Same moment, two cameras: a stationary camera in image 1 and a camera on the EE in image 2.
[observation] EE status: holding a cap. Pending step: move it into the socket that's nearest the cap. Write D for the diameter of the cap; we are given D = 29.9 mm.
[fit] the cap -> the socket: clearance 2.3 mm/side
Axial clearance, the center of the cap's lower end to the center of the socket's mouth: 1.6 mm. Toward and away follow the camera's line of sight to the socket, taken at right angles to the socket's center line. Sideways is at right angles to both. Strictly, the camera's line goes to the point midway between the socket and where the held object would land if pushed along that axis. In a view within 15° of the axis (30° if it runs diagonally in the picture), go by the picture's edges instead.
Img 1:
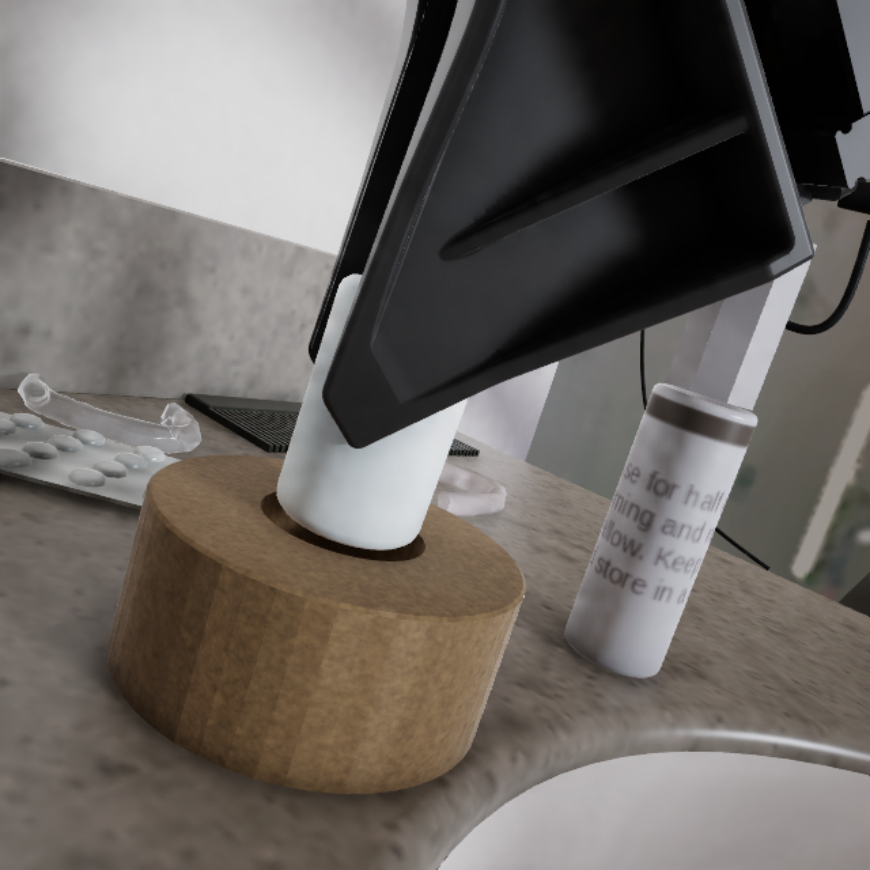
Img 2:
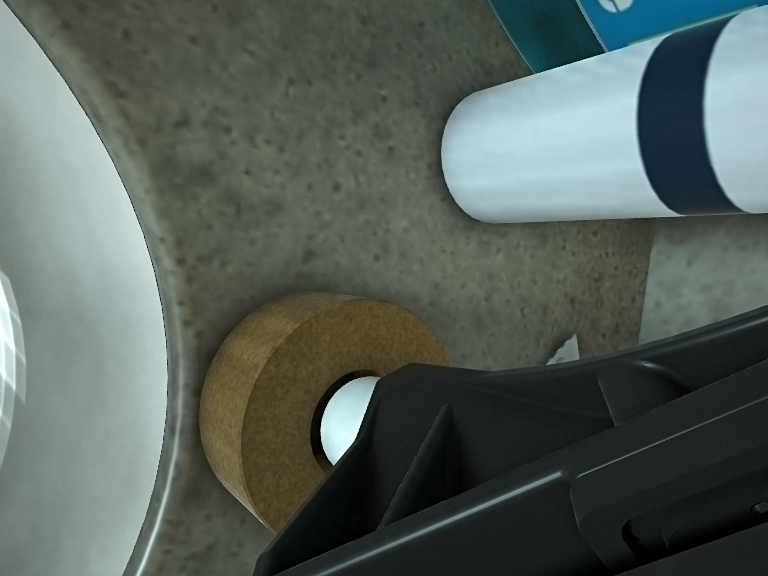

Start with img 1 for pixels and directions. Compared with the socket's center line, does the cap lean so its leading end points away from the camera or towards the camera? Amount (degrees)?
4 deg away
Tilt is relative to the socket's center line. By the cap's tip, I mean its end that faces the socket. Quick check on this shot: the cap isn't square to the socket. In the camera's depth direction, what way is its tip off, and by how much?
Away from the camera, 4°
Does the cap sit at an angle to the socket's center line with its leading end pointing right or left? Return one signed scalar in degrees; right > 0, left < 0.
-2
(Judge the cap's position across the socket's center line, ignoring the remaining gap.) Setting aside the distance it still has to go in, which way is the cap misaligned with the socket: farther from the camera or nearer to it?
Nearer
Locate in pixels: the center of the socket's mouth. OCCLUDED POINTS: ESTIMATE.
[344, 523]
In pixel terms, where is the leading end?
[345, 517]
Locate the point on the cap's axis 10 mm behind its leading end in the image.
[360, 472]
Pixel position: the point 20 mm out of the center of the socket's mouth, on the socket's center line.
[372, 431]
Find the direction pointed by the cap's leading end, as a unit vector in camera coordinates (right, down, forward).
[-0.33, 0.91, 0.25]
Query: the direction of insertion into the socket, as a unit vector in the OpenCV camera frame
[-0.30, 0.94, 0.19]
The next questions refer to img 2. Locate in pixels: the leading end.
[363, 424]
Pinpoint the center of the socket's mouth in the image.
[361, 425]
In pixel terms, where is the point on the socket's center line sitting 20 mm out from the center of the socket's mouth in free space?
[399, 443]
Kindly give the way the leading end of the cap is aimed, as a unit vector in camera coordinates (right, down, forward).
[-0.51, -0.02, 0.86]
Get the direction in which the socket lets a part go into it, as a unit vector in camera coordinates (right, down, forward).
[-0.56, -0.06, 0.83]
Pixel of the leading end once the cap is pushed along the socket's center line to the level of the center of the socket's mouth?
[360, 423]
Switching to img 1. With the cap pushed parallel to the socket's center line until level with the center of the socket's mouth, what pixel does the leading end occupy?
[343, 524]
